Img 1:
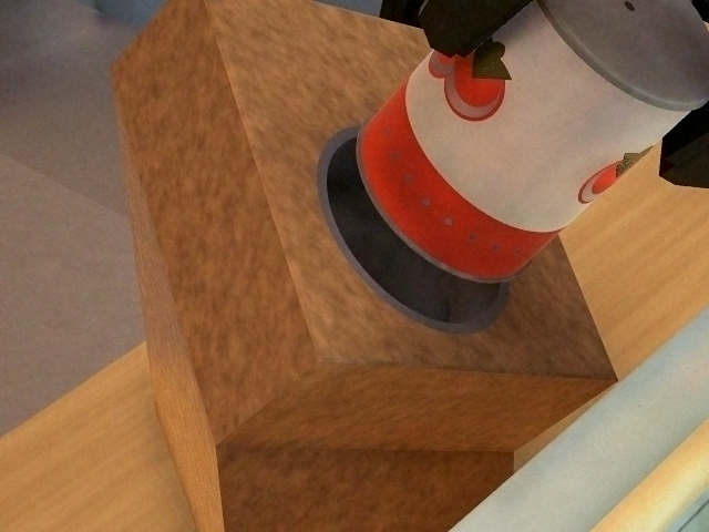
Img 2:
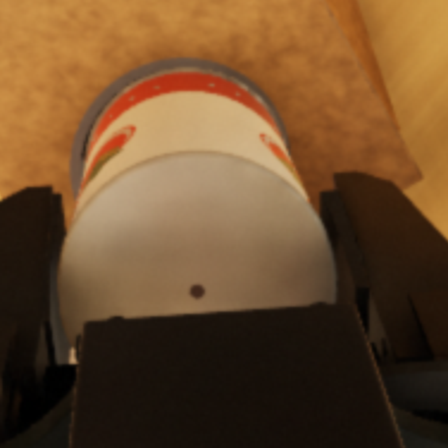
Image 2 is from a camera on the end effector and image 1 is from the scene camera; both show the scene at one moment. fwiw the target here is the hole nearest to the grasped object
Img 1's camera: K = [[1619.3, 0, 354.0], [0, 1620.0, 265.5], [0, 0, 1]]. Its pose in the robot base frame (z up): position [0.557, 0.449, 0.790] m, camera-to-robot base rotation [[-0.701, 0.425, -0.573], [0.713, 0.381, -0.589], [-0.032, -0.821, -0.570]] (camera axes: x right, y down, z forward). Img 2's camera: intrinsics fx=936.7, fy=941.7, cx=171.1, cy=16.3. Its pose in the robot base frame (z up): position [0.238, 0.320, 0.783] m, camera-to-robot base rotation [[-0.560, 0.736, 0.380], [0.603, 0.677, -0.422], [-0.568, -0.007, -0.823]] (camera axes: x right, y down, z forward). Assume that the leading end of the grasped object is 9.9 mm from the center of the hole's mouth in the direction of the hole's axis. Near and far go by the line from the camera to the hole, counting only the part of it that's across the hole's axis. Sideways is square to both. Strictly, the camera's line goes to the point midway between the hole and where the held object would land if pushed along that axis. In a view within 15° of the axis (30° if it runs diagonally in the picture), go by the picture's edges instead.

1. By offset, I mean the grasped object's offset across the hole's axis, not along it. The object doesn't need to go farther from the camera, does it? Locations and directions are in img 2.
Yes, it does.
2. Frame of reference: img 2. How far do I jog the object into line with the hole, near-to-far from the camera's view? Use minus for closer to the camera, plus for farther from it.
+3.0 mm
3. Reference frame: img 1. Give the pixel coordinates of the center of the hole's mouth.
(416, 226)
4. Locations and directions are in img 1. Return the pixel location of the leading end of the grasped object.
(447, 192)
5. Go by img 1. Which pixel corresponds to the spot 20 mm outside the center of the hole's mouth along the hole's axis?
(477, 175)
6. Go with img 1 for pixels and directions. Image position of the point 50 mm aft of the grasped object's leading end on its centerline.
(597, 38)
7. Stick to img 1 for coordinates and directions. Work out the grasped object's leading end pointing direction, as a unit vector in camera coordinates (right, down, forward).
[-0.54, 0.56, 0.63]
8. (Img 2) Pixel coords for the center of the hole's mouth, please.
(181, 166)
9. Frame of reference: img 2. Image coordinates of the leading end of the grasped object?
(186, 167)
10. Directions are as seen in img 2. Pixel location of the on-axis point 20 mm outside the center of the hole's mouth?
(191, 197)
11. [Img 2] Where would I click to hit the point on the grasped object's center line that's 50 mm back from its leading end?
(195, 265)
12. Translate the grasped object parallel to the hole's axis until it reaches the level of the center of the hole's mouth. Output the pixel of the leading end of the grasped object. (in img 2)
(182, 153)
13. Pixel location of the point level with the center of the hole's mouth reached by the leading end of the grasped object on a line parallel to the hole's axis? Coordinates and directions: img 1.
(418, 217)
